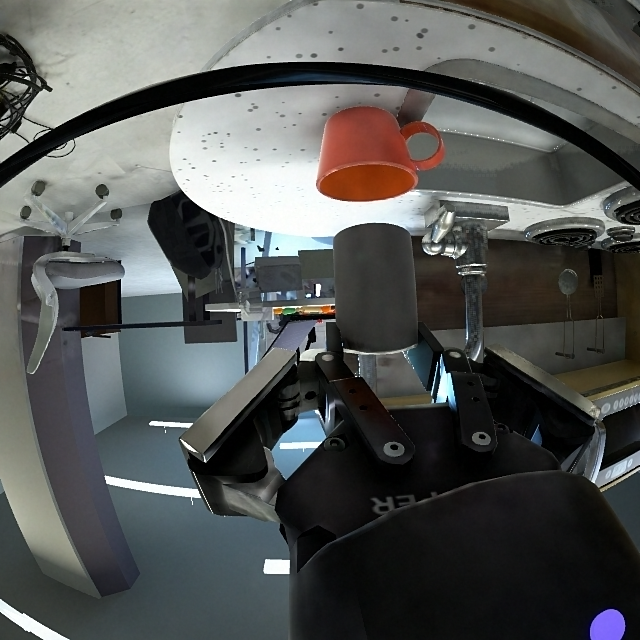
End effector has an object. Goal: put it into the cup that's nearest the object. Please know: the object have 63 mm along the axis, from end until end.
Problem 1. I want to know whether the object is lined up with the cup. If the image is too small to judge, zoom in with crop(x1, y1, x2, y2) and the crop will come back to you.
crop(200, 100, 500, 400)
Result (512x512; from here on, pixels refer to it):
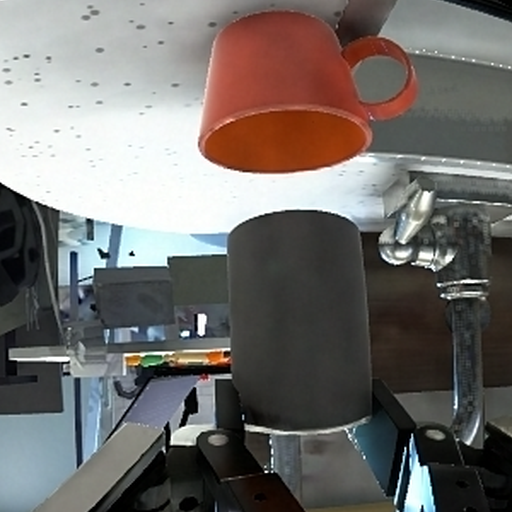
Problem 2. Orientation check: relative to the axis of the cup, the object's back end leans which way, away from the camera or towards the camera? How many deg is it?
10 deg towards
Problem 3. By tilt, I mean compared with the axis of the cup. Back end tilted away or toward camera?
toward
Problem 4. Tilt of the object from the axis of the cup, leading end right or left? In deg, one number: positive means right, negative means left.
0
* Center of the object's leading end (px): x=293, y=237
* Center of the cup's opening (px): x=285, y=145
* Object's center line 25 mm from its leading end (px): x=298, y=311
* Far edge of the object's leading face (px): x=294, y=260
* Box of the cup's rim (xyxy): [205, 110, 365, 172]
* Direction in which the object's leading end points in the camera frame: [-0.02, -0.99, 0.15]
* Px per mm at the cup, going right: 3.0
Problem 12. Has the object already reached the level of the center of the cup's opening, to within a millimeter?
No
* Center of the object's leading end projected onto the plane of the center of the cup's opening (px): x=286, y=146
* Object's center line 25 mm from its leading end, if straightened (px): x=298, y=313
